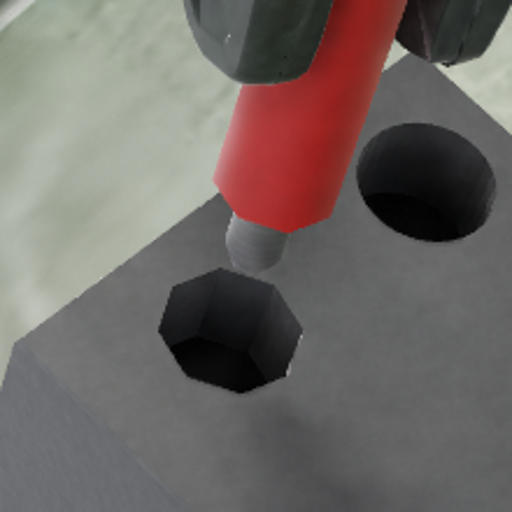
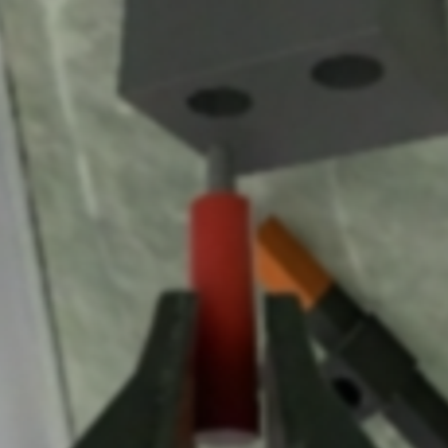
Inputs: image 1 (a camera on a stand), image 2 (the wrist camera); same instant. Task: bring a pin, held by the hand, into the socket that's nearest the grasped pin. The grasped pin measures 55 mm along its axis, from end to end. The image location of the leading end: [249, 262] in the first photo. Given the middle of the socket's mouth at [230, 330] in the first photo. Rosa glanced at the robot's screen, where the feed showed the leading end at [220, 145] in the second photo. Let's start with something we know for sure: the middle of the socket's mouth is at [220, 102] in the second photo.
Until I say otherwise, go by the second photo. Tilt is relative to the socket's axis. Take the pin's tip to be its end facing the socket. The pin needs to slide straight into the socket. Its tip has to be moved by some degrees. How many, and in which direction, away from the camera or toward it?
4 degrees, toward the camera.
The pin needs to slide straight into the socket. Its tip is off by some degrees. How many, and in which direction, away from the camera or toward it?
4 degrees, away from the camera.
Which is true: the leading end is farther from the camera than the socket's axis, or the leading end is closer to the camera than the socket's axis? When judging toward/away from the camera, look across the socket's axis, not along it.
Closer
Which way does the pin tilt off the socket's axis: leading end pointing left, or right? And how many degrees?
Left, 1°
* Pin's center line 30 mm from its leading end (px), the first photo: [313, 71]
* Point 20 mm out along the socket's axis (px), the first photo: [271, 222]
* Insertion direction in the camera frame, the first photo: [-0.13, 0.53, 0.84]
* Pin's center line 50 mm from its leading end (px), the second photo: [223, 407]
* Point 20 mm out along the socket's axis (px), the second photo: [219, 192]
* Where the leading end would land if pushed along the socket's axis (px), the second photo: [221, 99]
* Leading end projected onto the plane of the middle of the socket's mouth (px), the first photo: [228, 317]
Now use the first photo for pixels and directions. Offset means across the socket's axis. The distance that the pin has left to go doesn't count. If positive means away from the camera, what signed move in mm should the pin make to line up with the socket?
-1.4 mm
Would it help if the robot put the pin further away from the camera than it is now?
No
